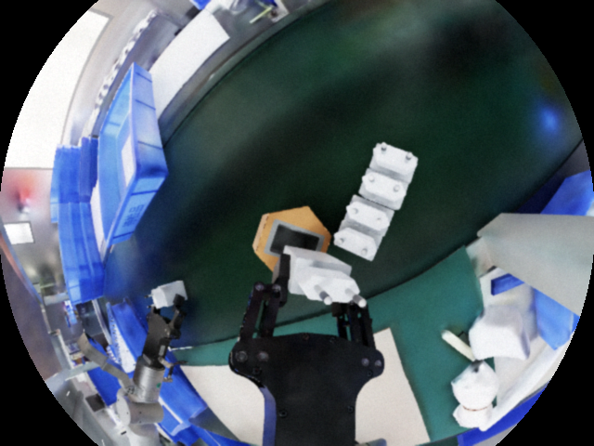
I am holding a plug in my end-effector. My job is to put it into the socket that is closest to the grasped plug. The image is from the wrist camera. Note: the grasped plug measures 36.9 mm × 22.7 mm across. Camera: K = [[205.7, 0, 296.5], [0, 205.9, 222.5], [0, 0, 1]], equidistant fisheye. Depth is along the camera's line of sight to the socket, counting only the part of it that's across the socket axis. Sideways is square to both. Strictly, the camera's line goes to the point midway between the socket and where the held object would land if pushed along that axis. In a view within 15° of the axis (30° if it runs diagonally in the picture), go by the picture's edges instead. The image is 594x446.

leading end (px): (303, 262)
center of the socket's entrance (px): (295, 244)
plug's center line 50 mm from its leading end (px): (322, 280)
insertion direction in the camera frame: [-0.26, -0.01, 0.97]
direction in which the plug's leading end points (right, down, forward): [-0.21, -0.04, 0.98]
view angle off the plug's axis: 19°
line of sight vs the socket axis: 16°

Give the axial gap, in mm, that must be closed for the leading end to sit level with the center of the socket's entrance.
Hard to tell at this size: probably 0 to 11 mm. A closer look would help.
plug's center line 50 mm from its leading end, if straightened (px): (326, 277)
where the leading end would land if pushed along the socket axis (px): (301, 261)

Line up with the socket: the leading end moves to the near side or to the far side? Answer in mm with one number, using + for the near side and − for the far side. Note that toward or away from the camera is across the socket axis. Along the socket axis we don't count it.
12.6

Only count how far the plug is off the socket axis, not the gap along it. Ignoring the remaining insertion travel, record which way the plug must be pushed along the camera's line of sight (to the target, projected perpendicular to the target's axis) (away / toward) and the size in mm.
Toward, 12.6 mm

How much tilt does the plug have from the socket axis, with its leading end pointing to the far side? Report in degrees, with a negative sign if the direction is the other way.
2

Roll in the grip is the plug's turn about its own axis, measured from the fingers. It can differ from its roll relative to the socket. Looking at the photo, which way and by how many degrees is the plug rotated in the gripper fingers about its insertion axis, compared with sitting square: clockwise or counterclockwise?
counterclockwise, 4°

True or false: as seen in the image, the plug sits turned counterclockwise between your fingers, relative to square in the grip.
True

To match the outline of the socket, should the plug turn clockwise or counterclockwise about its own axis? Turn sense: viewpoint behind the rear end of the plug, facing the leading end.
clockwise

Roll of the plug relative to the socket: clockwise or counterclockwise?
counterclockwise

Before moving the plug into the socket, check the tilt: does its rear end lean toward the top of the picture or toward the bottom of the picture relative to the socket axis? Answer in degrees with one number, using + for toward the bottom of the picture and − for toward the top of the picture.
3

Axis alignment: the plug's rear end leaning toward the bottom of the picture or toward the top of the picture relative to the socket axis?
down
